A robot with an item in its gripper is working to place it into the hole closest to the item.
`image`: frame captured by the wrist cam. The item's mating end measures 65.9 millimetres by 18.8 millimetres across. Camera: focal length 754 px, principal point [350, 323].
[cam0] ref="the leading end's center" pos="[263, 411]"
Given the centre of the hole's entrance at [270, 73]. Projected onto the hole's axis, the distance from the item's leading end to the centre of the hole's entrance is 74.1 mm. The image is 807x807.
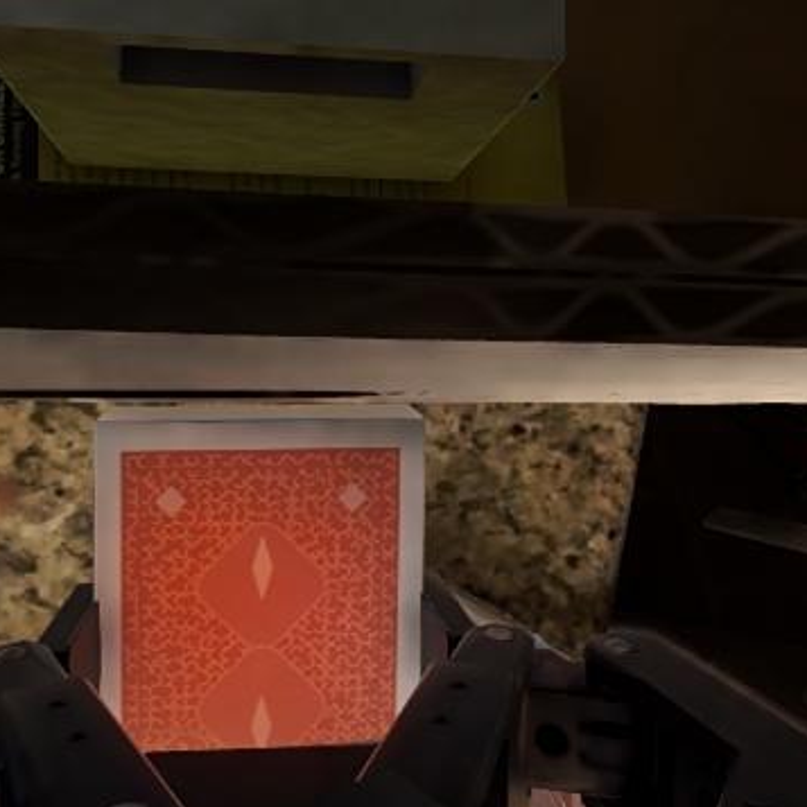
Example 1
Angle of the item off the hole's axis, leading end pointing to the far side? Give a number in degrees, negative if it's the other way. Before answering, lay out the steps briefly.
If it were straight, the item would be seen about 91° from end-on
It's seen about 100° from end-on
Its back end leans 100 - 91 = 9° to the far side, so its leading end points to the near side
Answer: -9

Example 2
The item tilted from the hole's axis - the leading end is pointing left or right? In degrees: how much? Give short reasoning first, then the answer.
Leading end at [263, 411]
50 mm back along its center line: [263, 644]
If it were straight, that would be at [259, 658]
The difference has a component of 3.5 px right
At about 4.83 px/mm, that's 3.5 / 4.83 = 0.7 mm
Its back end leans asin(0.7 / 50) = 1° that way, so its leading end points left
Answer: Left, 1°

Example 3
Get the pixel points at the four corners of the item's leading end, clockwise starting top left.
[91, 421], [111, 406], [409, 403], [427, 417]

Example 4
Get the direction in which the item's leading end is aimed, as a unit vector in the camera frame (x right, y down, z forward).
[0.01, -1.00, -0.06]

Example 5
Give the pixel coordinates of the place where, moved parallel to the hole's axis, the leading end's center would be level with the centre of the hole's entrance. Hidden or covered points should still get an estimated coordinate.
[269, 70]
